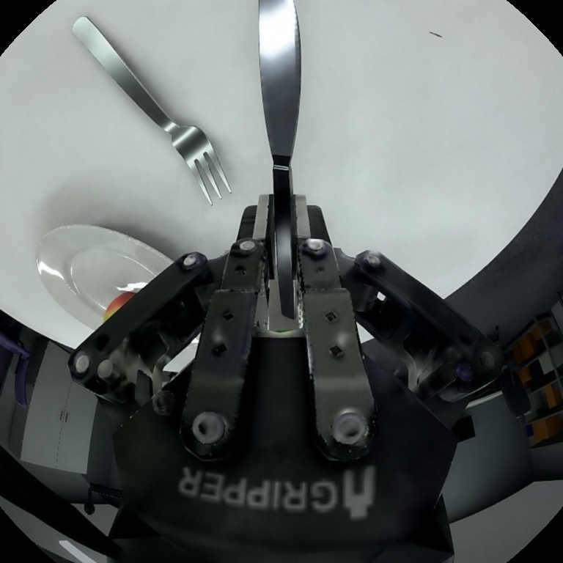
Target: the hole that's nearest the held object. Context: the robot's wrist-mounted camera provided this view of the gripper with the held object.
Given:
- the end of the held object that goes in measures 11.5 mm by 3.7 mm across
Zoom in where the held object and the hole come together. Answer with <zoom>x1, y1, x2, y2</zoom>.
<zoom>220, 260, 320, 360</zoom>
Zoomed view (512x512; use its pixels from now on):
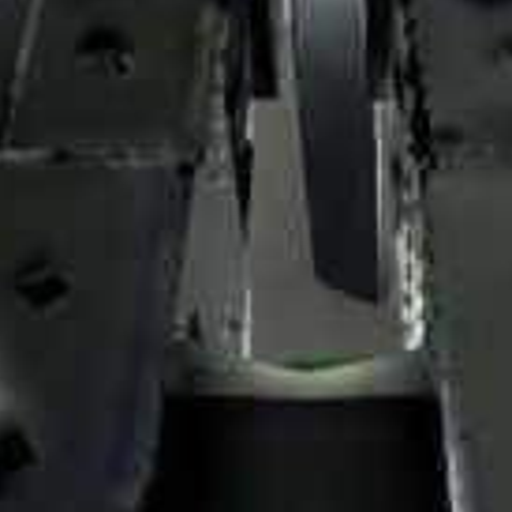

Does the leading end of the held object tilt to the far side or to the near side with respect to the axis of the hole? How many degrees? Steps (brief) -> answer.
If it were straight, the held object would be seen about 31° from end-on
It's seen about 36° from end-on
Its tail end leans 36 - 31 = 5° to the far side, so its leading end points to the near side
Answer: Near side, 5°

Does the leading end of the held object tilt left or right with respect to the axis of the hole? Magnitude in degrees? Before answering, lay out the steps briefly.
Leading end at (352, 287)
50 mm back along its center line: (344, 29)
If it were straight, that would be at (352, 55)
The difference has a component of 6.6 px left
At about 8.75 px/mm, that's 6.6 / 8.75 = 0.8 mm
Its tail end leans asin(0.8 / 50) = 1° that way, so its leading end points right
Answer: Right, 1°

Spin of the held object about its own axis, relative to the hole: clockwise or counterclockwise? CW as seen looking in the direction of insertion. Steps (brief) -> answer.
Across its leading end, its midline runs from (318, 273) to (386, 301)
Matched to the hole, that would run from (314, 288) to (390, 285)
So it's rolled about 29° clockwise
Answer: Clockwise
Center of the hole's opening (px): (329, 375)
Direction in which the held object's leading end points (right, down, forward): [0.04, 0.69, 0.72]
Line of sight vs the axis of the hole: 27°
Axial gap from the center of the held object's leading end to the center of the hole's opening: 27.8 mm
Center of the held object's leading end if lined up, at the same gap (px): (326, 286)
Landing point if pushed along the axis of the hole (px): (352, 376)
